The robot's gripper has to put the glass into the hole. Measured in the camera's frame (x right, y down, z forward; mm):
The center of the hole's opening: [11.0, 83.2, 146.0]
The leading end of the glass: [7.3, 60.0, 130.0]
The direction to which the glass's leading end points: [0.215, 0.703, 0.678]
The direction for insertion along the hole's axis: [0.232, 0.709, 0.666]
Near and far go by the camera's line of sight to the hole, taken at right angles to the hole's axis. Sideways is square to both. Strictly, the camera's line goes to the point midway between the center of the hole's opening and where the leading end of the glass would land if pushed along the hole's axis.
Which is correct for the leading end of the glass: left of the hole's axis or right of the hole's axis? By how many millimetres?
Right, 4.4 mm
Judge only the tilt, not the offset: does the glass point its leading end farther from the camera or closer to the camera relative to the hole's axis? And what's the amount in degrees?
Farther, 1.1°
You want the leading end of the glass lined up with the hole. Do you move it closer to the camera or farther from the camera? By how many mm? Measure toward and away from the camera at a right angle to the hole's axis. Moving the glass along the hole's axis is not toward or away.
Closer, 2.5 mm
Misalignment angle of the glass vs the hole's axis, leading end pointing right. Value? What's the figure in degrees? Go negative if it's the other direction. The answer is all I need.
-0.6
